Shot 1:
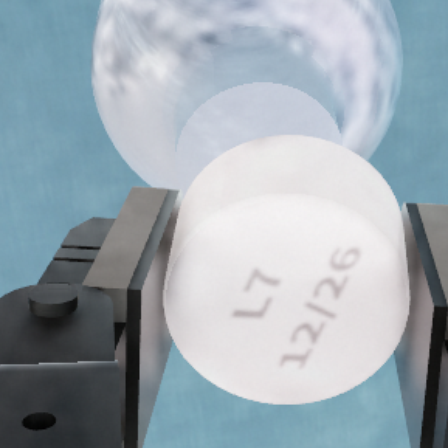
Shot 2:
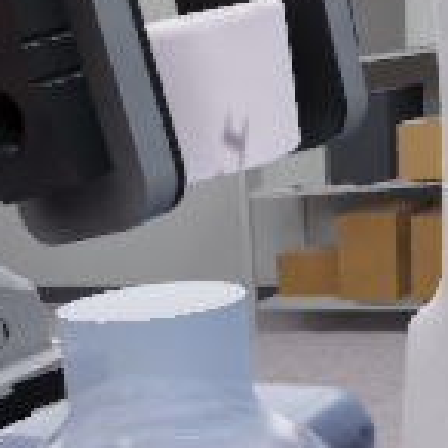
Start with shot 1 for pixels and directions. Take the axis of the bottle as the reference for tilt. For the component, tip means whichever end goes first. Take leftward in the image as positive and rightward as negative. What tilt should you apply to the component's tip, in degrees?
6°
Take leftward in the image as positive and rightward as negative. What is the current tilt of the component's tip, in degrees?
-6°
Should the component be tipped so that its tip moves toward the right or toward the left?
Its tip should move toward the left.
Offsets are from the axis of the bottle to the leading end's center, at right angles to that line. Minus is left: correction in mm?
-2.5 mm
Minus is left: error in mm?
2.5 mm
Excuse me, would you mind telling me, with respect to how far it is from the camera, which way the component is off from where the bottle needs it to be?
Too far from the camera
